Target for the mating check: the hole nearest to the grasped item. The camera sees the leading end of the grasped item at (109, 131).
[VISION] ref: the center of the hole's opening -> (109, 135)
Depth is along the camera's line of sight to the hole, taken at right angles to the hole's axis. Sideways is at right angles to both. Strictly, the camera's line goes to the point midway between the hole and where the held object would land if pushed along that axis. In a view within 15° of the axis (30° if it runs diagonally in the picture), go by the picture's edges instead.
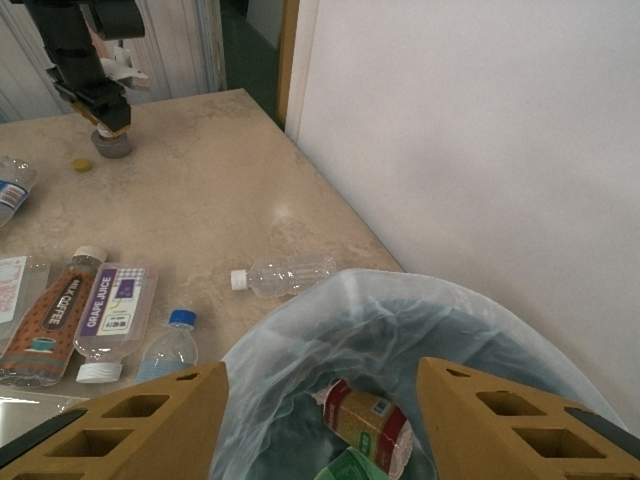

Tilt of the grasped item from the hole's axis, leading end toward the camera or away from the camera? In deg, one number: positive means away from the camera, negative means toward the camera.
4
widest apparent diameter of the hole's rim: 21 px
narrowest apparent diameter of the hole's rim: 11 px
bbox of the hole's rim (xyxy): [98, 130, 119, 141]
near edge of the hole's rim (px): (111, 141)
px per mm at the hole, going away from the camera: 0.3
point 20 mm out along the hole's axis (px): (104, 126)
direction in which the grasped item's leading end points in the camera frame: [-0.24, 0.49, 0.84]
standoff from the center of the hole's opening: 8.9 mm
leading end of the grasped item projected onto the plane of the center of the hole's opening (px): (111, 135)
